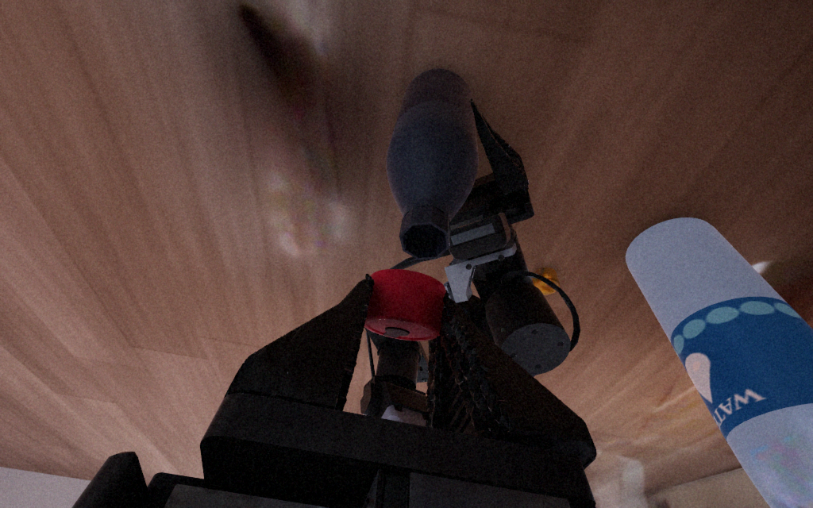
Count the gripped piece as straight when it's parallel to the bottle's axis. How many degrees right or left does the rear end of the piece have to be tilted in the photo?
2.7° right.
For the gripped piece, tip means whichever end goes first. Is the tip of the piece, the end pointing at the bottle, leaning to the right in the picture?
Yes
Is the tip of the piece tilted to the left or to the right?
The tip is tilted to the right.
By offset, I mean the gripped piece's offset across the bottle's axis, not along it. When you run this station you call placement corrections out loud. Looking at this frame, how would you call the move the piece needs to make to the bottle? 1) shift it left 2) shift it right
2
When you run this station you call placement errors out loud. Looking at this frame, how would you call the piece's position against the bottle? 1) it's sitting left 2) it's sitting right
1
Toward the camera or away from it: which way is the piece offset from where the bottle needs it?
Toward
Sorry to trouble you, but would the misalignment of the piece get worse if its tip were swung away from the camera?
No
